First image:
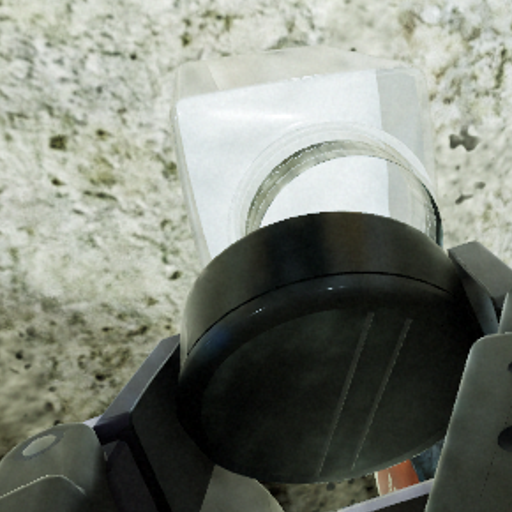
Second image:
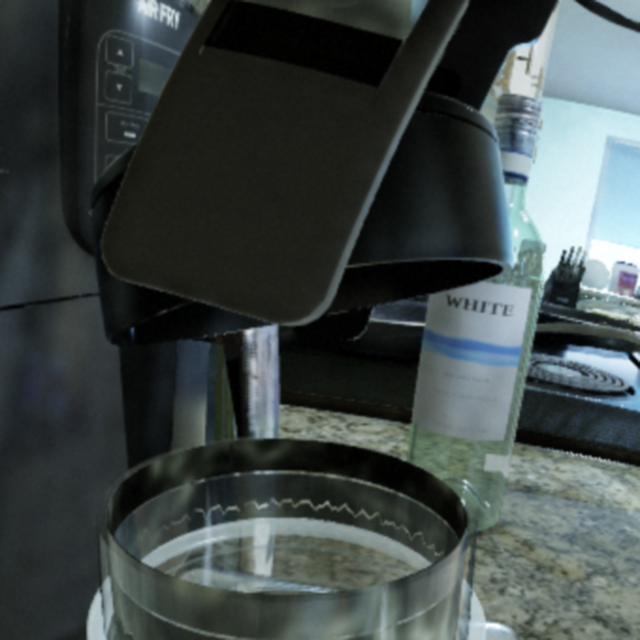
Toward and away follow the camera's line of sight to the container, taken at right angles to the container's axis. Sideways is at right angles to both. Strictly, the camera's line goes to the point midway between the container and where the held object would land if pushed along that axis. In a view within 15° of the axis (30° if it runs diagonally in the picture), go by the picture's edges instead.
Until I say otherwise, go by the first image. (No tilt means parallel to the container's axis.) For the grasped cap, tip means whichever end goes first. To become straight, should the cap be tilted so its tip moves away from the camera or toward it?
It should be tilted so its tip moves away from the camera.

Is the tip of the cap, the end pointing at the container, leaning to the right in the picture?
Yes

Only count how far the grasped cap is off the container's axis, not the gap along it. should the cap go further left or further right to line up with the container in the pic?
further right

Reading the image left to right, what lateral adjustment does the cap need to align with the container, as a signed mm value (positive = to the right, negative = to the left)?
+12.6 mm
